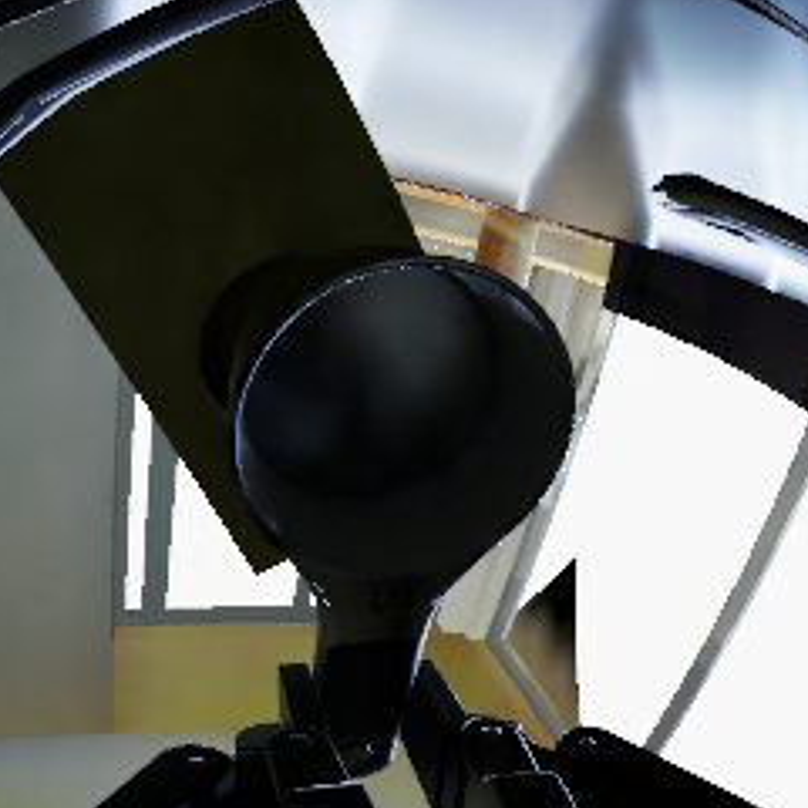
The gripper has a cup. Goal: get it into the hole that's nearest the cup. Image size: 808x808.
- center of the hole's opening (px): (306, 355)
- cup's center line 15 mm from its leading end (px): (392, 407)
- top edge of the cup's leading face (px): (382, 244)
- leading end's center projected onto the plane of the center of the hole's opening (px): (305, 316)
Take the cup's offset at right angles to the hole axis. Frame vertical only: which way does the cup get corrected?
Toward the bottom
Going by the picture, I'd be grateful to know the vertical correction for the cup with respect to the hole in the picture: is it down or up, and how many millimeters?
Down, 12.1 mm
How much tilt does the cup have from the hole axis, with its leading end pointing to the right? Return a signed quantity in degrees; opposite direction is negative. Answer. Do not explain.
-0.5
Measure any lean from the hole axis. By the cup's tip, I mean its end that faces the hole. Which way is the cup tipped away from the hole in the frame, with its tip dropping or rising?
rising
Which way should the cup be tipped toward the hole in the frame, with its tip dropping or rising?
dropping
